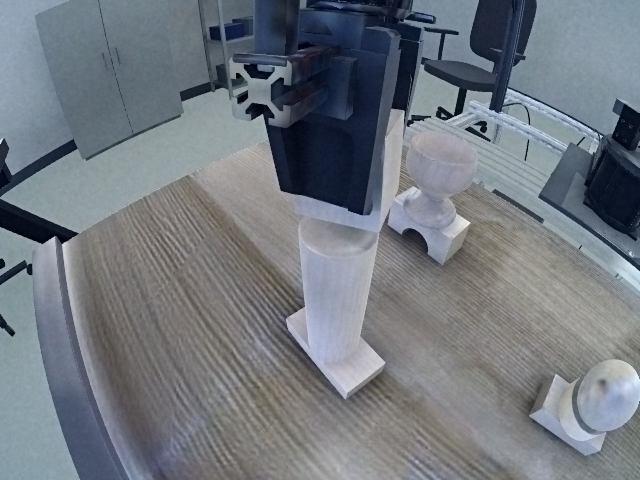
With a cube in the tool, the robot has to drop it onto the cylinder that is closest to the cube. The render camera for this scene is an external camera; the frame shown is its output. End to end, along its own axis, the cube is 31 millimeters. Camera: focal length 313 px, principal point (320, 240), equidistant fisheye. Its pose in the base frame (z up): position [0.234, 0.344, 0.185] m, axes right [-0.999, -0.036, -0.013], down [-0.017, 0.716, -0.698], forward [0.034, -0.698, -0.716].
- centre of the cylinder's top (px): (338, 226)
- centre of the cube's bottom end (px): (350, 200)
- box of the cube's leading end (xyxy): [294, 175, 399, 233]
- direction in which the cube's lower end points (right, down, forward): [0.05, 0.76, 0.65]
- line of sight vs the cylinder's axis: 47°
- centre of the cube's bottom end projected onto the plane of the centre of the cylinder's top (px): (349, 218)

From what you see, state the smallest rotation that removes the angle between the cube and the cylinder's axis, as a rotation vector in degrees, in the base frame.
[-5, -2, 0]

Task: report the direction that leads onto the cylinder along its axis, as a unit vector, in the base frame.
[0.00, 0.00, -1.00]

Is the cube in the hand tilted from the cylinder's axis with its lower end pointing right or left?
right

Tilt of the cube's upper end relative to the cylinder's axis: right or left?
left

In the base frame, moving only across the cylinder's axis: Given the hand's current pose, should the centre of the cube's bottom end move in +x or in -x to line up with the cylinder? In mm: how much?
3.8 mm +x

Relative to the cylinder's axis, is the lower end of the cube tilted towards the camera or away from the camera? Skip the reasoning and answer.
towards

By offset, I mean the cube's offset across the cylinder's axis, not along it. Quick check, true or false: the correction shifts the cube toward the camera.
True

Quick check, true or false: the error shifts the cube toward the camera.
False

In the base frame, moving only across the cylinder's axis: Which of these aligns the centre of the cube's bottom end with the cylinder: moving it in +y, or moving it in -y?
+y
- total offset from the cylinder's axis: 6.1 mm
